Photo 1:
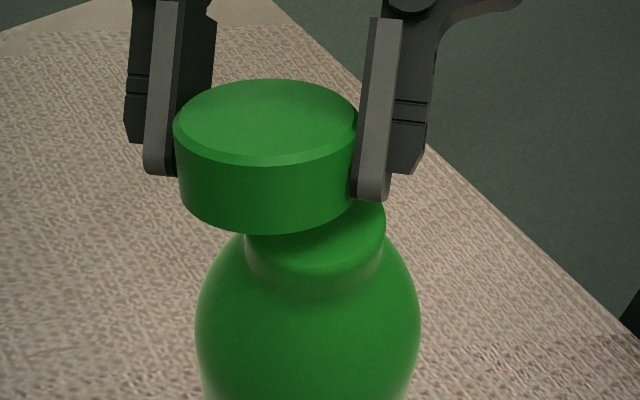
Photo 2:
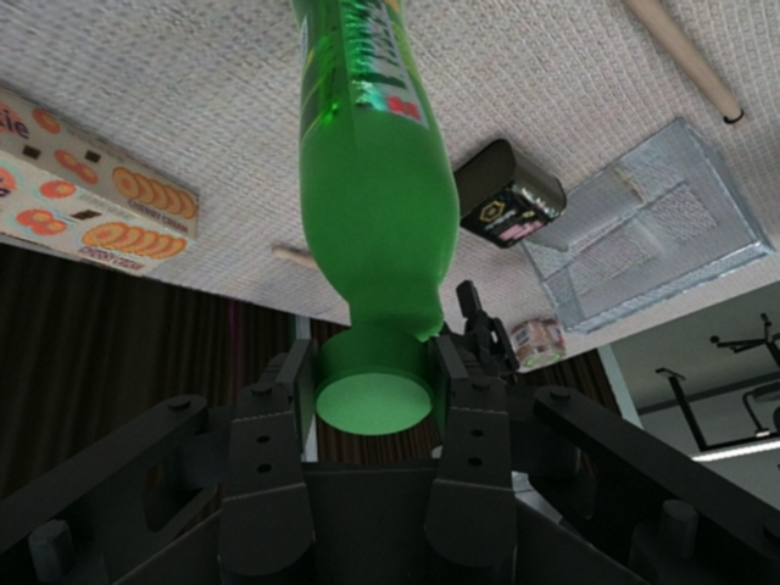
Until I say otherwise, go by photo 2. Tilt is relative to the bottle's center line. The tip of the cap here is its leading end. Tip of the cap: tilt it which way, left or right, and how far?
5° to the left

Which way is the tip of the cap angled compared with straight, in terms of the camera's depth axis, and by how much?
Away from the camera, 17°

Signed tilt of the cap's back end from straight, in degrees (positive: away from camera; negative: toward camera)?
-17°

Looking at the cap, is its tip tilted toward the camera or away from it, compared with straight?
away

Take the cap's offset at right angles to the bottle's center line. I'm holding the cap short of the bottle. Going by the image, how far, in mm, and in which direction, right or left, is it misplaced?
11 mm, left

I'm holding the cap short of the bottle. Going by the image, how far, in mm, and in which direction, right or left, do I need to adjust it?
11 mm, right

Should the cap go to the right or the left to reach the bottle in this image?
The right

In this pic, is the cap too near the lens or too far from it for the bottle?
Too far

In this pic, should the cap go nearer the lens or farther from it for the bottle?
Nearer
